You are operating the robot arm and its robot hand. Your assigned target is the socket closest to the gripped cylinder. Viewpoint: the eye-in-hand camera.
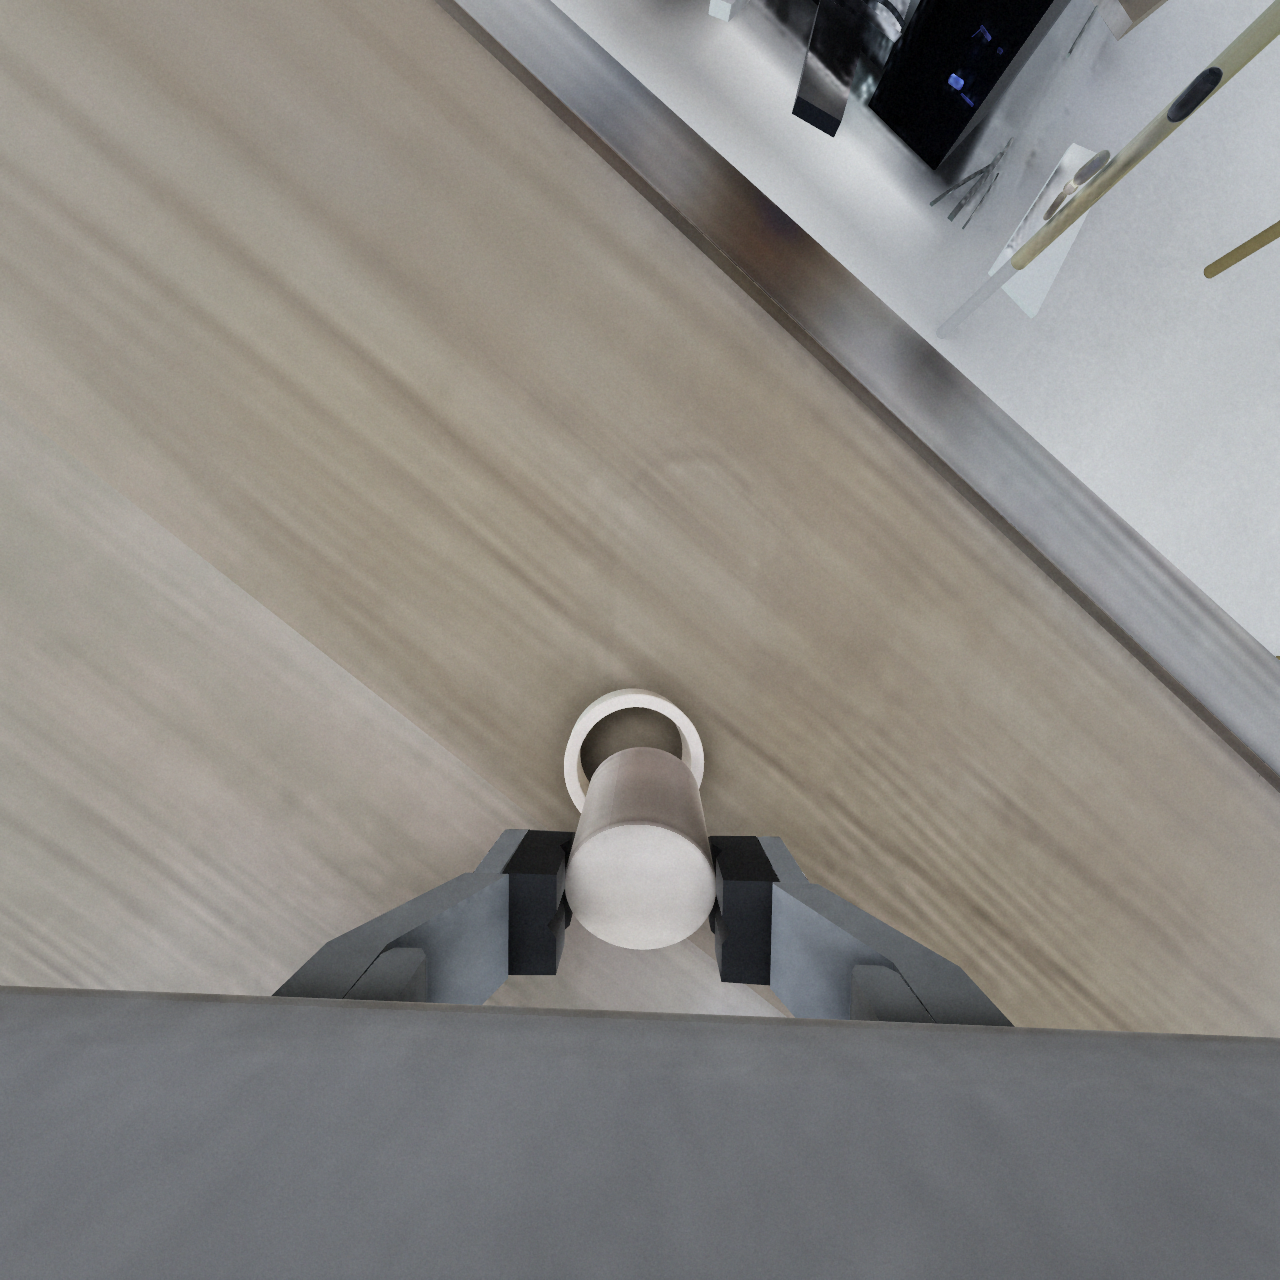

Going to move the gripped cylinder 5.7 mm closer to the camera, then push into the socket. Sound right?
Not yet. Swing the gripped cylinder's back end 10° right and 12° closer to the camera, pivoting on its leading end. Then make that move, and slide it straight in.
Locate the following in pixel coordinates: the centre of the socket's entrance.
(635, 765)
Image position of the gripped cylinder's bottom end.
(643, 795)
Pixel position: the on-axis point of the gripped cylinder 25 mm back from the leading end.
(640, 873)
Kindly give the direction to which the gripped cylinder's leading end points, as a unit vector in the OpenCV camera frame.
[0.03, -0.22, 0.97]
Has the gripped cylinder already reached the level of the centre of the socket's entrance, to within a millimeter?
No
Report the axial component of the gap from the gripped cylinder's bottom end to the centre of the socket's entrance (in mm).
8.1 mm
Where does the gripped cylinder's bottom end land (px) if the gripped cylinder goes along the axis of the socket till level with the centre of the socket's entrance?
(640, 784)
